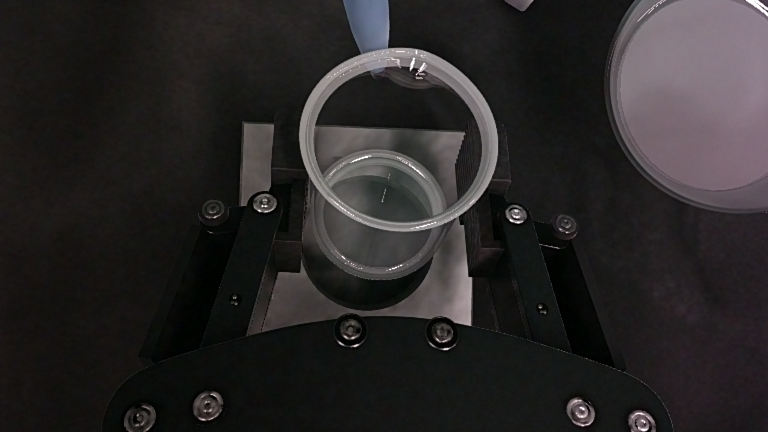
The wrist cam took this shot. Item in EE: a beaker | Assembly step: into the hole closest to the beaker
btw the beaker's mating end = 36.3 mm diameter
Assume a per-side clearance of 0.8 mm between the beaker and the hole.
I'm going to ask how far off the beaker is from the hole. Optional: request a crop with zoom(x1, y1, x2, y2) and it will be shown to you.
zoom(150, 30, 520, 400)
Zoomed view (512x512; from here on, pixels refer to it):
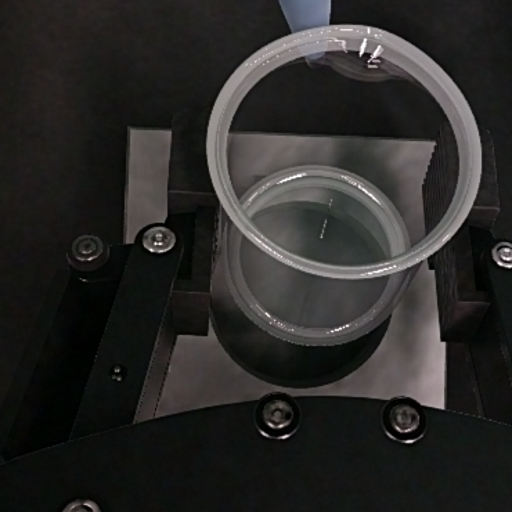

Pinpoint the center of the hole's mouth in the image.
(301, 294)

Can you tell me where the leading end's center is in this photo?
(316, 256)

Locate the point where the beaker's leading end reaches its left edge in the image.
(222, 255)

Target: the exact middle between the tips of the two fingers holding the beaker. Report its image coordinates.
(328, 162)

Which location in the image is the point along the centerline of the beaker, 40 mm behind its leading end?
(340, 167)

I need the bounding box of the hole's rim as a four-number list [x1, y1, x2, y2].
[206, 200, 394, 388]

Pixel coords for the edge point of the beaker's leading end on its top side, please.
(313, 171)

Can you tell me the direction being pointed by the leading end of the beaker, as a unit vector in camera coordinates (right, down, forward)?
[-0.10, 0.33, 0.94]

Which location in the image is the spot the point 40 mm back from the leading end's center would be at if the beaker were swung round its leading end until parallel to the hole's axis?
(335, 245)

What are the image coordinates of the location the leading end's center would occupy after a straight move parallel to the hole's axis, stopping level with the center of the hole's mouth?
(313, 258)

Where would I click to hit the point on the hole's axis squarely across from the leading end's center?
(303, 294)

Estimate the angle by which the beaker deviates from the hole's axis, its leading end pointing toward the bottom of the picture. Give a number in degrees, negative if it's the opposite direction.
17

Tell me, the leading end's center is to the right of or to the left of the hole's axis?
right

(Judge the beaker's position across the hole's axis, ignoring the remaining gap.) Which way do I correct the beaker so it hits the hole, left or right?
left

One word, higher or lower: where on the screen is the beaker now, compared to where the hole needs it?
higher

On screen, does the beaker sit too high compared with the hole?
Yes

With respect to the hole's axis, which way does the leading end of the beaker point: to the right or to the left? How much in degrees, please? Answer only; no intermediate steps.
left, 1 deg

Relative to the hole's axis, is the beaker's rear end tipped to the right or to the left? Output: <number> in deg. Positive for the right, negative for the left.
1
